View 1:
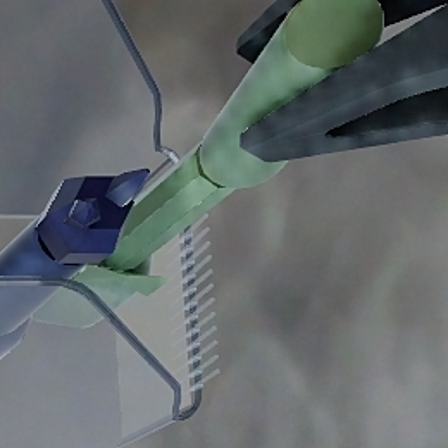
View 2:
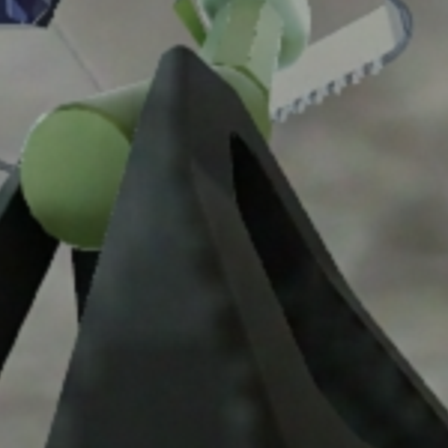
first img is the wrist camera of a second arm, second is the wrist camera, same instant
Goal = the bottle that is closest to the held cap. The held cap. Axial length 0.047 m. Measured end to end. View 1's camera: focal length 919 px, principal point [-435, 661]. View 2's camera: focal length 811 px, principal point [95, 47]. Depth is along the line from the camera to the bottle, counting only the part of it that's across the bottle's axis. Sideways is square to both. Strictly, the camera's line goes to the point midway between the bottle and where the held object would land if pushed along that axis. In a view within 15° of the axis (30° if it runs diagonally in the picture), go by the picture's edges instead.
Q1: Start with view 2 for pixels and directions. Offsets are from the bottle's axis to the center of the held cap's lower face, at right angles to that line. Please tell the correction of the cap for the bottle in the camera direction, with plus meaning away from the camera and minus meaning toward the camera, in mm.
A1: -1.2 mm
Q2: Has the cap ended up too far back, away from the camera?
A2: Yes
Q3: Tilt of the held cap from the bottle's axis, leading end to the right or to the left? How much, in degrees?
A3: 17 deg right
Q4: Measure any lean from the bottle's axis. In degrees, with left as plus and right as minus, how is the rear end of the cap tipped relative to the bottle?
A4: +17°
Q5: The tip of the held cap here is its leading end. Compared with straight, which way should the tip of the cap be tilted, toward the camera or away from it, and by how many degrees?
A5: Toward the camera, 11°
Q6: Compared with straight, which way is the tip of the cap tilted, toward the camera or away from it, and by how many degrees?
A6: Away from the camera, 11°
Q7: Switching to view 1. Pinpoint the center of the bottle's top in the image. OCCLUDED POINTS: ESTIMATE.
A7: [223, 160]
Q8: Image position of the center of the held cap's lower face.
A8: [244, 149]
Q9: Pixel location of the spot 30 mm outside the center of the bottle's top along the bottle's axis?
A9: [319, 80]
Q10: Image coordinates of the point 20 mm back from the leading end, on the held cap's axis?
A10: [278, 103]
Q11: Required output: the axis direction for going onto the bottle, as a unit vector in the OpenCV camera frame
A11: [-0.04, 0.08, 1.00]
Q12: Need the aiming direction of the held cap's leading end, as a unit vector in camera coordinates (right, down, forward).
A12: [0.31, 0.01, 0.95]
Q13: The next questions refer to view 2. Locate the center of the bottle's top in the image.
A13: [226, 102]
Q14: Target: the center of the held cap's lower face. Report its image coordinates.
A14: [214, 123]
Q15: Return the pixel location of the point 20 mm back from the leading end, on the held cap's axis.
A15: [167, 142]
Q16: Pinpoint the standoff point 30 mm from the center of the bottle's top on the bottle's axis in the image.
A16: [203, 183]
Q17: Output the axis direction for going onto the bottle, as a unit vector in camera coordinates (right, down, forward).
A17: [0.26, -0.33, 0.91]
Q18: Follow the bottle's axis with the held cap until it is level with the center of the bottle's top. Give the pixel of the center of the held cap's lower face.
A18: [219, 107]
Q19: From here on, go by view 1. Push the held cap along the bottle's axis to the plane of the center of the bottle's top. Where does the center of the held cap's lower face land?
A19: [224, 165]
